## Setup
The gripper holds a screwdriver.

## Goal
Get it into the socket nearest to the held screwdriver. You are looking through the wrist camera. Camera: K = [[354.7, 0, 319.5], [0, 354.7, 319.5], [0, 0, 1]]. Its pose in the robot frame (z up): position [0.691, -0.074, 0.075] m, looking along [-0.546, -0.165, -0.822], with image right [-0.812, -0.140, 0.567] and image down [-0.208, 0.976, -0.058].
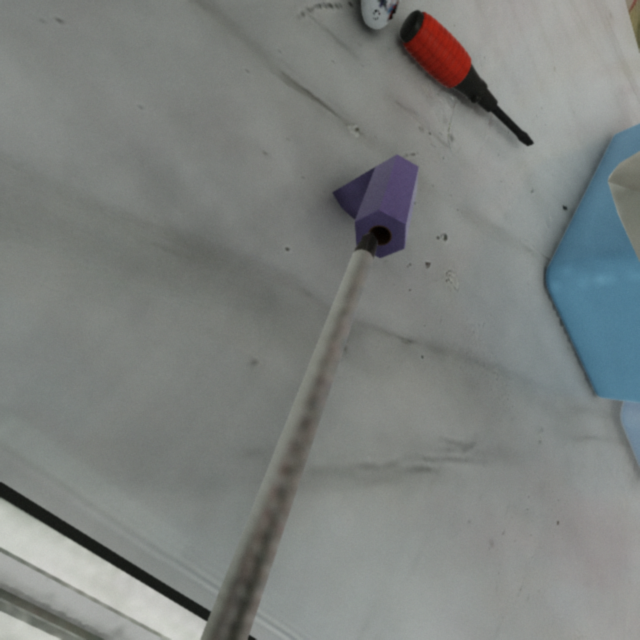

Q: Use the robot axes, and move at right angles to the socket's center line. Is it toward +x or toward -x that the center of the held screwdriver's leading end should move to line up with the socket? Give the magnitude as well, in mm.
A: 3.5 mm -x
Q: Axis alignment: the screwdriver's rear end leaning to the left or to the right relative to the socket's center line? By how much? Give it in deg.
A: 1 degree left
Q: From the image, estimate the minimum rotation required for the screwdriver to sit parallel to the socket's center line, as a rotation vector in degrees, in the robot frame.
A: [0, -1, 1]
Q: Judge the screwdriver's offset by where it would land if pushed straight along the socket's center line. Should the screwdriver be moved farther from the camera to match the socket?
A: Yes
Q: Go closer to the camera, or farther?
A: Farther.
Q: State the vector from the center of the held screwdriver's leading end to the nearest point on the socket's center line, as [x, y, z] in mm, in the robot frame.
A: [-3.5, 2.0, -0.9]
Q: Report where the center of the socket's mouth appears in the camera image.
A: x=379, y=235
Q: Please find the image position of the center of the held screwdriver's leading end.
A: x=371, y=233
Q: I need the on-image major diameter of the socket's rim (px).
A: 21
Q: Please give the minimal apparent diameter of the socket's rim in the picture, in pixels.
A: 18
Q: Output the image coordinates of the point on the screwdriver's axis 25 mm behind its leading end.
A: x=351, y=289
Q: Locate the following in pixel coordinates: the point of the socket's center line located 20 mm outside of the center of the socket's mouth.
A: x=367, y=278
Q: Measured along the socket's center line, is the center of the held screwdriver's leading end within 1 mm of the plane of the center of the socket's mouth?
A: no
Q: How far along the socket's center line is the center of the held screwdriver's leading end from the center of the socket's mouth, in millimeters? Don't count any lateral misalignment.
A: 4.5 mm
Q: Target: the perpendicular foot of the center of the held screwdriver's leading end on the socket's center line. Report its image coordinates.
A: x=377, y=244
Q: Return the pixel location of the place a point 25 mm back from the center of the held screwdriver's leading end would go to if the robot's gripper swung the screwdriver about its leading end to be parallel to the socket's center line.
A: x=353, y=290
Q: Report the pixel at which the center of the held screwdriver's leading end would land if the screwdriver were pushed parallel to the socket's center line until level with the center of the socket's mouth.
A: x=374, y=224
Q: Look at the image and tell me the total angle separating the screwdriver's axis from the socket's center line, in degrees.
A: 1
